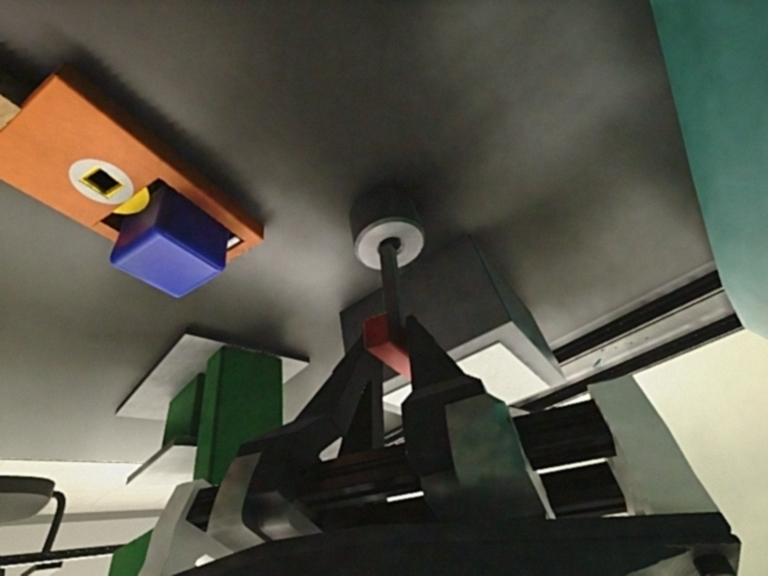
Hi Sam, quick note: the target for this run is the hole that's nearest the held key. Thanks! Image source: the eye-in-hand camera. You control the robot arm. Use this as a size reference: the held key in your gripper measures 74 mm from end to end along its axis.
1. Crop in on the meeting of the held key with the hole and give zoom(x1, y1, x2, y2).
zoom(320, 190, 420, 290)
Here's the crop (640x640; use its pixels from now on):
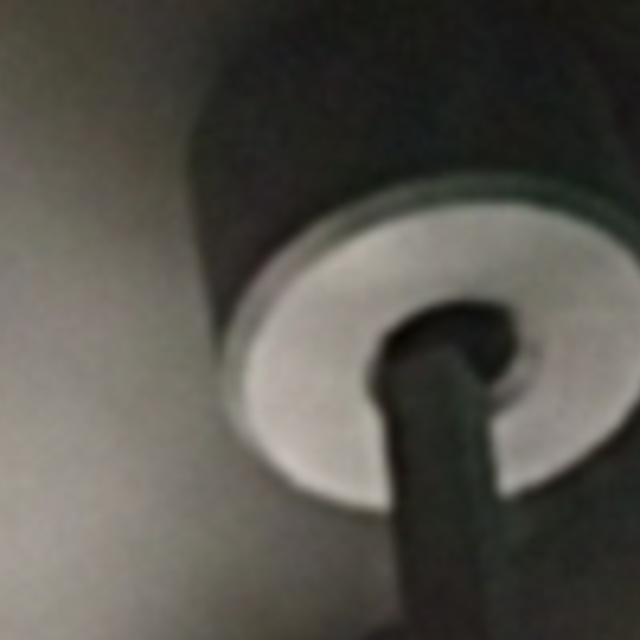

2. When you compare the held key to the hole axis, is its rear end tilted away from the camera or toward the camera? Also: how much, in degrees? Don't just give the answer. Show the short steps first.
Leading end at (430, 377)
20 mm back along its center line: (450, 544)
If it were straight, that would be at (474, 539)
The difference has a component of 0.2 px away from the camera
At about 7.26 px/mm, that's 0.2 / 7.26 = 0.0 mm
Its rear end leans asin(0.0 / 20) = 0° that way
Answer: 0 deg

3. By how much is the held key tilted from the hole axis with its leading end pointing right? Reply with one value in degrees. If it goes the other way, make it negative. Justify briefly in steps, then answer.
Leading end at (430, 377)
20 mm back along its center line: (450, 544)
If it were straight, that would be at (474, 539)
The difference has a component of 24.7 px left
At about 11.46 px/mm, that's 24.7 / 11.46 = 2.2 mm
Its rear end leans asin(2.2 / 20) = 6° that way, so its leading end points right
Answer: +6

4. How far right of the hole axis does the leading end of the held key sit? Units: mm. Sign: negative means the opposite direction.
-2.3

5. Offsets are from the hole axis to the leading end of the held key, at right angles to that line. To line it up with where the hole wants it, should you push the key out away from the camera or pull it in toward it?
Push out

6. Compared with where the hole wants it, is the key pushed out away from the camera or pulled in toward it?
Pulled in
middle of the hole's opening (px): (453, 367)
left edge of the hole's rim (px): (370, 390)
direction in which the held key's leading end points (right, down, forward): [-0.08, -0.80, 0.60]
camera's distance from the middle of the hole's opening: 22.1 cm
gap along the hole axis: 4.4 mm
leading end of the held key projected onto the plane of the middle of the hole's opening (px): (421, 344)
